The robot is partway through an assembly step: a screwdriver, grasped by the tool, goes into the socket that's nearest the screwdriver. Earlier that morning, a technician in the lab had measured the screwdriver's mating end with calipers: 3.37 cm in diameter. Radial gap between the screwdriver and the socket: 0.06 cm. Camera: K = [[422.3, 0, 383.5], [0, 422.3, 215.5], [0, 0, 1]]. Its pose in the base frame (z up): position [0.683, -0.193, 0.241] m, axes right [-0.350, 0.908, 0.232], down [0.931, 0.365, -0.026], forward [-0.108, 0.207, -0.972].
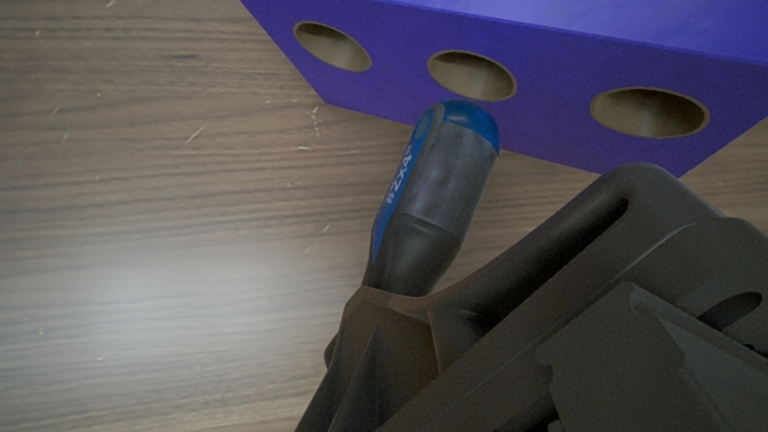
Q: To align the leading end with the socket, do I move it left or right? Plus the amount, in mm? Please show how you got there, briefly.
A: Leading end at (470, 107), socket at (471, 77)
Gap along the axis ≈ 14.1 mm
Pushed straight in, it lands at (481, 75)
Its miss has a component of 9.2 px right
Scale that way ≈ 2.48 px/mm
Offset = 9.2 / 2.48 = 3.7 mm
Final answer: 3.7 mm left
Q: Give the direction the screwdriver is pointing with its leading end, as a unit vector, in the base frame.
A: [-1.00, 0.06, -0.04]
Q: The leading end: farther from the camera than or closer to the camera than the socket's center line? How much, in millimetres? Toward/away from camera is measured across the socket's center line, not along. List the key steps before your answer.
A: Leading end at (470, 107), socket at (471, 77)
Gap along the axis ≈ 14.1 mm
Pushed straight in, it lands at (481, 75)
Its miss has a component of 5.5 px closer to the camera
Scale that way ≈ 1.21 px/mm
Offset = 5.5 / 1.21 = 4.5 mm
Final answer: 4.5 mm closer
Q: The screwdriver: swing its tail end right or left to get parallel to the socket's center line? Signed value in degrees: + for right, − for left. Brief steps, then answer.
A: Leading end at (470, 107)
50 mm back along its center line: (422, 222)
If it were straight, that would be at (427, 225)
The difference has a component of 5.4 px left
At about 2.65 px/mm, that's 5.4 / 2.65 = 2.0 mm
Its tail end leans asin(2.0 / 50) = 2° that way, so its leading end points right
Final answer: +2
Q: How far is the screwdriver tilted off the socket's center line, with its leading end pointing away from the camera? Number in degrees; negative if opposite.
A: +3
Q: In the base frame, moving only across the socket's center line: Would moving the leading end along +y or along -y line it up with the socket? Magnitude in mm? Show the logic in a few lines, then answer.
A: Move right ≈ -3.7 mm, along [0.00, 0.95, 0.30]
Move farther from the camera ≈ 4.6 mm, along [0.00, 0.30, -0.95]
y: -3.7 × 0.95 + 4.6 × 0.3 = -2.1 mm
Final answer: 2.1 mm -y
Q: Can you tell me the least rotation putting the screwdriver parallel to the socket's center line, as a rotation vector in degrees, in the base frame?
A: [0, 2, 3]
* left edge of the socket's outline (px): (430, 64)
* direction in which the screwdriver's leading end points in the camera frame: [0.39, -0.91, 0.16]
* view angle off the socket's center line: 63 degrees
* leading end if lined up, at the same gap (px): (459, 108)
